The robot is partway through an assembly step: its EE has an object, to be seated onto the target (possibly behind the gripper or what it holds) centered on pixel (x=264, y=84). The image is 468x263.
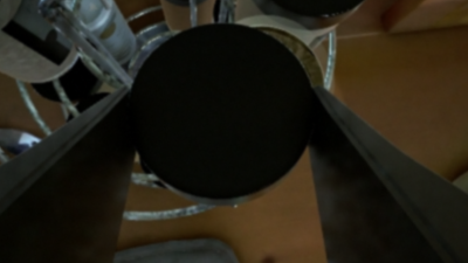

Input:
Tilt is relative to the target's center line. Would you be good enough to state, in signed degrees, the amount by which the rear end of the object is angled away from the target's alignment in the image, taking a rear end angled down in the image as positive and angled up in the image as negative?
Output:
-13.3°

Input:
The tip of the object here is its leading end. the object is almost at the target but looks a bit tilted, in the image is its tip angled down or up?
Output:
its tip is angled down.

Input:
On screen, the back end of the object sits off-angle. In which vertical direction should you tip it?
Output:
Down

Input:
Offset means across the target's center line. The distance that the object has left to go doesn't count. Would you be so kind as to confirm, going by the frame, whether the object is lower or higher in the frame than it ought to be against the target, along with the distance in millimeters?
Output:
Lower, 12.9 mm

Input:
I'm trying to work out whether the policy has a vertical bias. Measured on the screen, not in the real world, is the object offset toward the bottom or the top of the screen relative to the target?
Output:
Bottom

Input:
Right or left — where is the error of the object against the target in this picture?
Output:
Left

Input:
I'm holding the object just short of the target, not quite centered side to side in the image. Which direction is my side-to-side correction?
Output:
Rightward.

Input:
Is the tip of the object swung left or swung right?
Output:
It's swung right.

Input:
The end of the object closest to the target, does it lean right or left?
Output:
It leans right.
